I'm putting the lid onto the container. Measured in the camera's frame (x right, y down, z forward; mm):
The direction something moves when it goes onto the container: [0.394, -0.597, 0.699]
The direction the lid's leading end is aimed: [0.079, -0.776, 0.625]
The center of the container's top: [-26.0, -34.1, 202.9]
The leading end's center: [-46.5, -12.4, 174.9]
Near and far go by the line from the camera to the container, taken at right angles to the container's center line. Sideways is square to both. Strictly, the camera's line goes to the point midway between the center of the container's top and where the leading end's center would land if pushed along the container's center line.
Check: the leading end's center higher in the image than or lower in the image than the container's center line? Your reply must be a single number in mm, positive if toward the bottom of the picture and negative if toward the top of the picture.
-4.8
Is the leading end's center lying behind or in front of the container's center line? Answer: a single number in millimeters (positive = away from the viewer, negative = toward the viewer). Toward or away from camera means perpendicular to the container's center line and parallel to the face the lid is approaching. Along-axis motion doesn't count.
2.1
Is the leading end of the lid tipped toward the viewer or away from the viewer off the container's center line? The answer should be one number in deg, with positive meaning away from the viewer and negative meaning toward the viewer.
4.6
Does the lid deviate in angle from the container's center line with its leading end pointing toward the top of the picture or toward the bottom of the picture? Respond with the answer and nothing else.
Up
